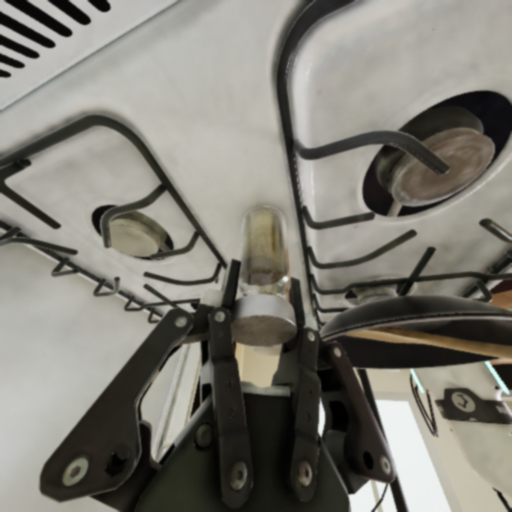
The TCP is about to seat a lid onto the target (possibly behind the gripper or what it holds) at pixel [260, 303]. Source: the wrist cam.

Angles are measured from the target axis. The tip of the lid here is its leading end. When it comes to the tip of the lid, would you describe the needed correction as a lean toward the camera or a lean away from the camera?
Toward

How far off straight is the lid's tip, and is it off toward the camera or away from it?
6.3°, away from the camera

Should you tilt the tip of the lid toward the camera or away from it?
toward

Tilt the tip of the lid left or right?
Right
